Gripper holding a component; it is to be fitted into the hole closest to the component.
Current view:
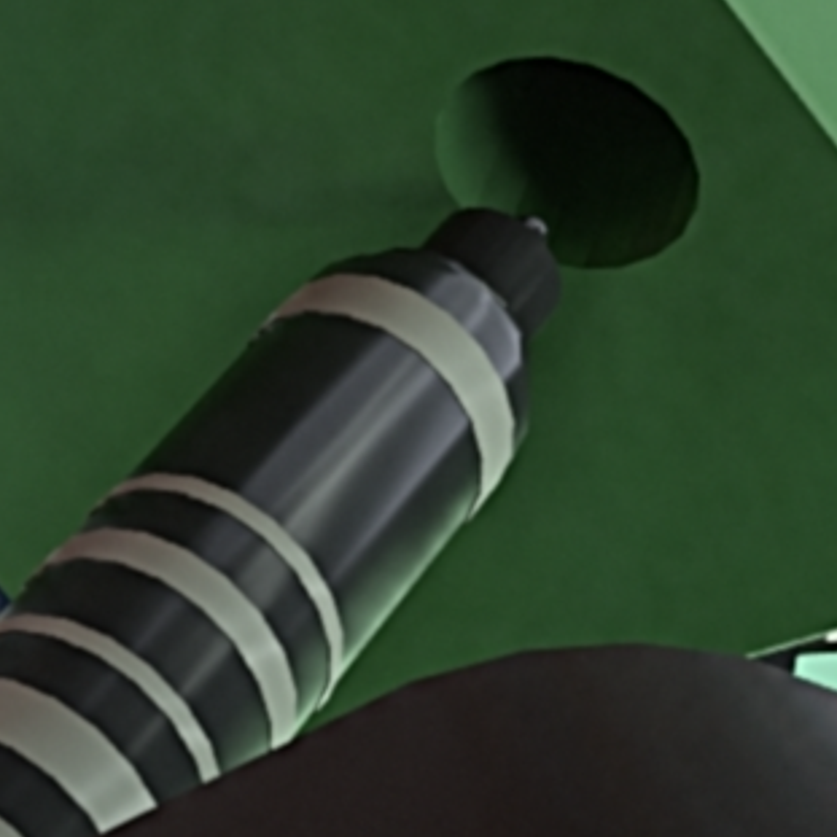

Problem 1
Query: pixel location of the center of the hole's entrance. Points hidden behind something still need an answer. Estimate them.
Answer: [565, 164]

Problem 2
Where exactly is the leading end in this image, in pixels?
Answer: [534, 224]

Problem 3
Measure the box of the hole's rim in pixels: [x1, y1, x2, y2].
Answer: [435, 56, 699, 269]

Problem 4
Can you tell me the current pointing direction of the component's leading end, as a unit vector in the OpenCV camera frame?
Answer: [0.51, -0.44, 0.74]

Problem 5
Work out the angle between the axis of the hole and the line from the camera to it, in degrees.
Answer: 42

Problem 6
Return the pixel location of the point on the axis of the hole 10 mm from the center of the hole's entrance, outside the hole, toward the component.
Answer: [513, 299]

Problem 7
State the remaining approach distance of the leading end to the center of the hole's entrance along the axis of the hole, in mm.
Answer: 2 mm

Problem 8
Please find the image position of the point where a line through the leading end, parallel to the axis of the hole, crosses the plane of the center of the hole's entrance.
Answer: [544, 198]

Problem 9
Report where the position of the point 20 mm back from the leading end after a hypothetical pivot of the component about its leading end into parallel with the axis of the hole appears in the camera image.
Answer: [422, 510]

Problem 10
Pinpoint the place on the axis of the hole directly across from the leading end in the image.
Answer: [555, 189]

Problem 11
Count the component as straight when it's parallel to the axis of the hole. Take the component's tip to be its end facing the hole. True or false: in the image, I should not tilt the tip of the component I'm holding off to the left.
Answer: False

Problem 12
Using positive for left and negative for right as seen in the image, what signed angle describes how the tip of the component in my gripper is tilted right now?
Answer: -13°

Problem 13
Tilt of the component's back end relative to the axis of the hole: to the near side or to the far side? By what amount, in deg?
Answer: 2° to the near side

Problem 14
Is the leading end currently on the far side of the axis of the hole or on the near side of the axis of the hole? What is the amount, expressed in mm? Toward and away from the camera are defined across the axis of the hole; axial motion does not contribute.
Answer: 3 mm to the far side

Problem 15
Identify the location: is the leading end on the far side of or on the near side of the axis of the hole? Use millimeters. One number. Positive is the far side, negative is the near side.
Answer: 3
